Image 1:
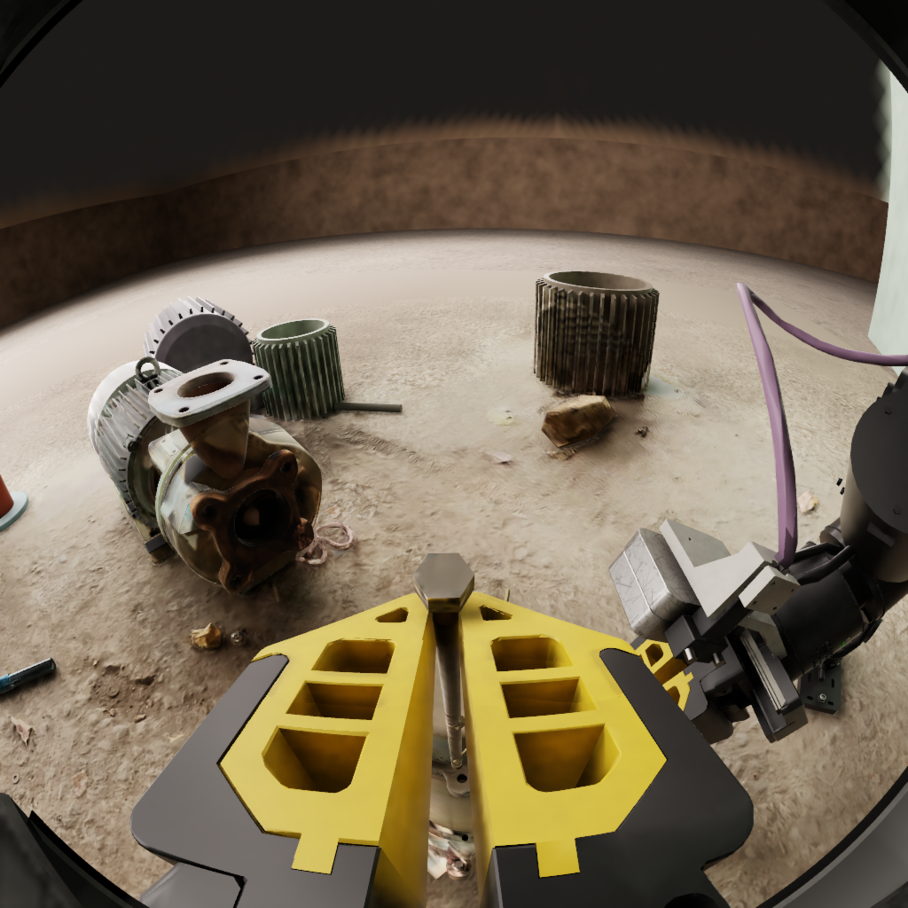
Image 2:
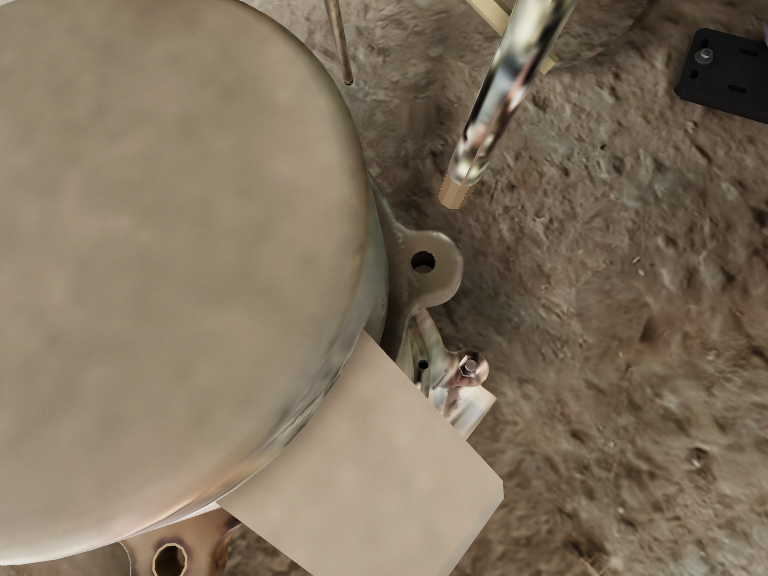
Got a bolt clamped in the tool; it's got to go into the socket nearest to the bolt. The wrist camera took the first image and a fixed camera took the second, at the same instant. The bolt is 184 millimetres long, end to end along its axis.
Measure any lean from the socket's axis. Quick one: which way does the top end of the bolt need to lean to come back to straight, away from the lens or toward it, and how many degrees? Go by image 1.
Away from the lens, 11°

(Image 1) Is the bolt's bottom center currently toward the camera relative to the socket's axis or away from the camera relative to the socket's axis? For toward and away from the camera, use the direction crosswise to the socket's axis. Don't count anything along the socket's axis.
Toward

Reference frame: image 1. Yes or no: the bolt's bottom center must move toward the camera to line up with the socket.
No
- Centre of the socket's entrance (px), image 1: (462, 778)
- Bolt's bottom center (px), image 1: (456, 765)
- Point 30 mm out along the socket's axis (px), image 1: (461, 761)
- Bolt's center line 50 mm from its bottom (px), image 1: (455, 745)
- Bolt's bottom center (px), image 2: (452, 197)
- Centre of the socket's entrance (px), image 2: (423, 262)
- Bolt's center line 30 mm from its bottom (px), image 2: (519, 55)
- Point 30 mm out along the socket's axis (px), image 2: (424, 204)
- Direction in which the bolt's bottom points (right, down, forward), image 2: [-0.11, 0.33, 0.94]
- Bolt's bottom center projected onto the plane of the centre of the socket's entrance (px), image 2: (442, 267)
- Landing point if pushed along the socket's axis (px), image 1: (458, 785)

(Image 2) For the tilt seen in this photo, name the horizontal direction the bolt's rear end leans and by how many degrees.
Right, 10°

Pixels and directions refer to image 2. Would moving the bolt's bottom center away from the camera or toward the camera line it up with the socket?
Away

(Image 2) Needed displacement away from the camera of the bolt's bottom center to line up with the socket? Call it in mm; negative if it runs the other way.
1
